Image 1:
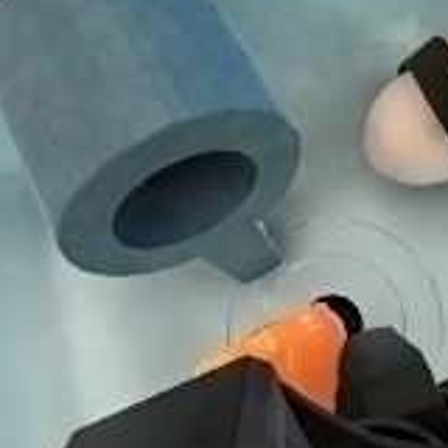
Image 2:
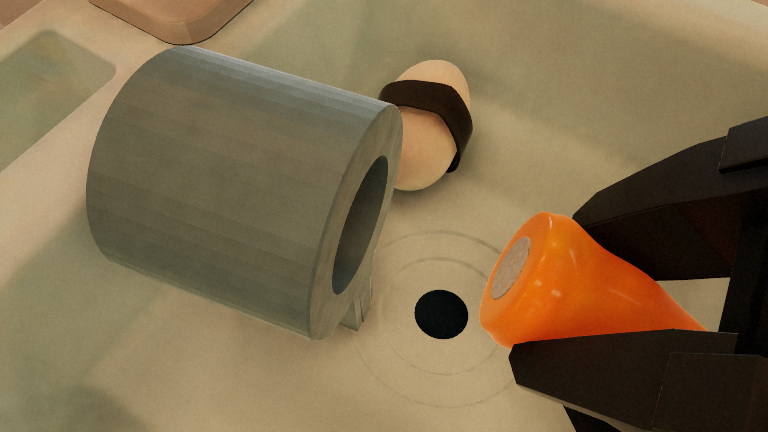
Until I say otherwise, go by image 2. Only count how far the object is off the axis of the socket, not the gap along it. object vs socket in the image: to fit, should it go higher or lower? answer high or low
low
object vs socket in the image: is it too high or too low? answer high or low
high
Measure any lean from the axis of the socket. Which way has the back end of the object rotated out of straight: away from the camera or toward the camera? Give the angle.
Away from the camera, 12.8°
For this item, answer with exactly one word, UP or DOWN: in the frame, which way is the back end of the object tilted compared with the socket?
DOWN
